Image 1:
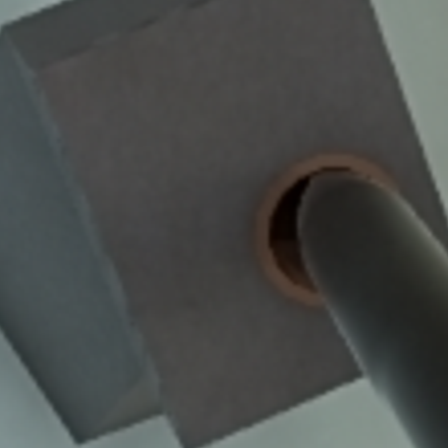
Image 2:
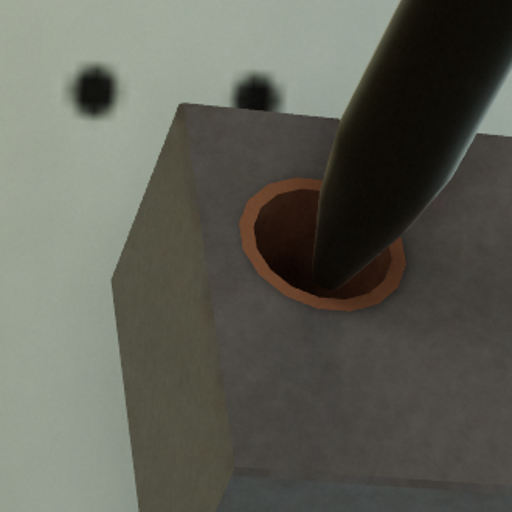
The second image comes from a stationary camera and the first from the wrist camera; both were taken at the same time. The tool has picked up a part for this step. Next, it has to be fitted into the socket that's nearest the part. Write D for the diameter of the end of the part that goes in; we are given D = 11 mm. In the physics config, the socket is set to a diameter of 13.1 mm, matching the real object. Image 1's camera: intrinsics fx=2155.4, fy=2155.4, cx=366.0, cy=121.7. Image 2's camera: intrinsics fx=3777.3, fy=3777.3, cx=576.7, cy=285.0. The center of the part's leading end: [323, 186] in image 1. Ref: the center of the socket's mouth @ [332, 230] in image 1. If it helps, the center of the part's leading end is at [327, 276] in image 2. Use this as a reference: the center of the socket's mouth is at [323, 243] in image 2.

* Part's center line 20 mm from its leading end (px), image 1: [365, 247]
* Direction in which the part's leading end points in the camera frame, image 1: [-0.21, -0.25, 0.95]
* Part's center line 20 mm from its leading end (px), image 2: [404, 129]
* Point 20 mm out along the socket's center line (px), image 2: [386, 100]
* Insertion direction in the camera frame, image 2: [-0.33, 0.63, 0.70]
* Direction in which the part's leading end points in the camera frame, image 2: [-0.38, 0.65, 0.66]
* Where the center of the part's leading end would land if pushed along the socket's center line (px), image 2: [324, 285]
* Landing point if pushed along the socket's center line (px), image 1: [320, 184]
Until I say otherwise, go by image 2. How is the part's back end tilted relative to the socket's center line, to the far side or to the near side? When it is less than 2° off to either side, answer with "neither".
Far side
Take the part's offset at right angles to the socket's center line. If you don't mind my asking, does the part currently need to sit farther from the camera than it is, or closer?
farther
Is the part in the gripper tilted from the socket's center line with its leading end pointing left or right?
Left
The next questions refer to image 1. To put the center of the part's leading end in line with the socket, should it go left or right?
Right
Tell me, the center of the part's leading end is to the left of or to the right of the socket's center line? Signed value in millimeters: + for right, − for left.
-1.2
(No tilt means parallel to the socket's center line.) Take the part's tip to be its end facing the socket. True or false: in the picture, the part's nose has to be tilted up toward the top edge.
False
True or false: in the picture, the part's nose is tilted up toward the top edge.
True
